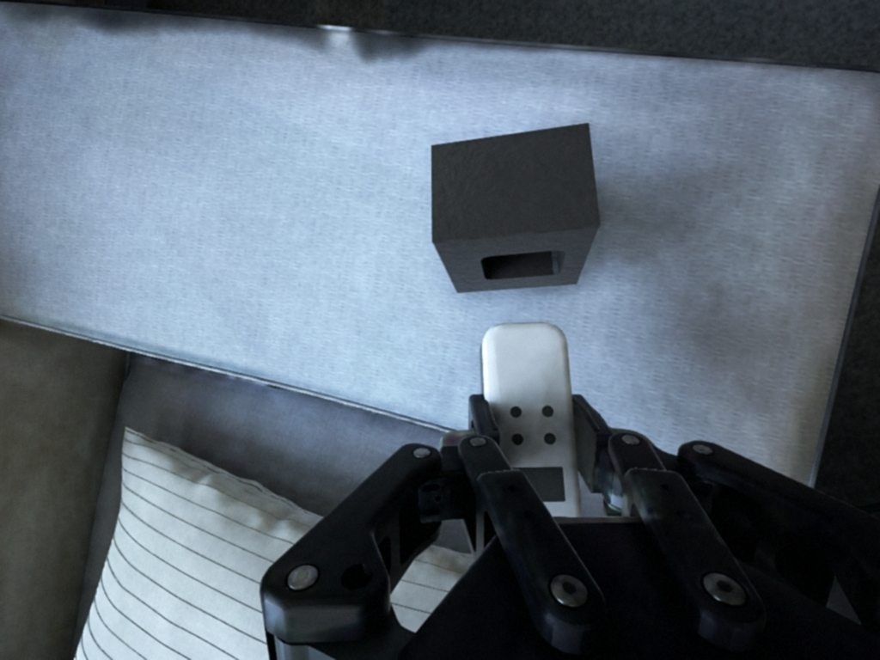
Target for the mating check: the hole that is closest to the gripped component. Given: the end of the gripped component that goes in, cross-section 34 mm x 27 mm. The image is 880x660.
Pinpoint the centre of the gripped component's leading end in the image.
[519, 327]

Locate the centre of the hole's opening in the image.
[522, 266]

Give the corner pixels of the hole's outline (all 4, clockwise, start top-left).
[479, 257], [566, 249], [560, 274], [485, 280]

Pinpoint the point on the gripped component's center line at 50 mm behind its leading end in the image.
[527, 448]

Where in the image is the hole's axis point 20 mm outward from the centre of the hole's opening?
[524, 309]

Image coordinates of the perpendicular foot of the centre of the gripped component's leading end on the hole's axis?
[526, 326]

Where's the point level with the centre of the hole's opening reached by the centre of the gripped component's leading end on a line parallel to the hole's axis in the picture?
[515, 268]

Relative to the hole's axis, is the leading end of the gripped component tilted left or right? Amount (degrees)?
left, 0.3°

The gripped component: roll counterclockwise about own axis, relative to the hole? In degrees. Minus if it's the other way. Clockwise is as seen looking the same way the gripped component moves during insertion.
-10.2

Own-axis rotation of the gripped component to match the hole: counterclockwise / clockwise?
counterclockwise

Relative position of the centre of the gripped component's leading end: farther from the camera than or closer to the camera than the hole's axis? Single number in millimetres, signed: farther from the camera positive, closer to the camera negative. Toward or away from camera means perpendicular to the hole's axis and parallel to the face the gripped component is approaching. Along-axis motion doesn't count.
1.5

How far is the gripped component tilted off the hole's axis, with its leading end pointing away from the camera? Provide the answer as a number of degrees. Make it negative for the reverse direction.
-0.8

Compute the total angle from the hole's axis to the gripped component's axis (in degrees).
0.9°
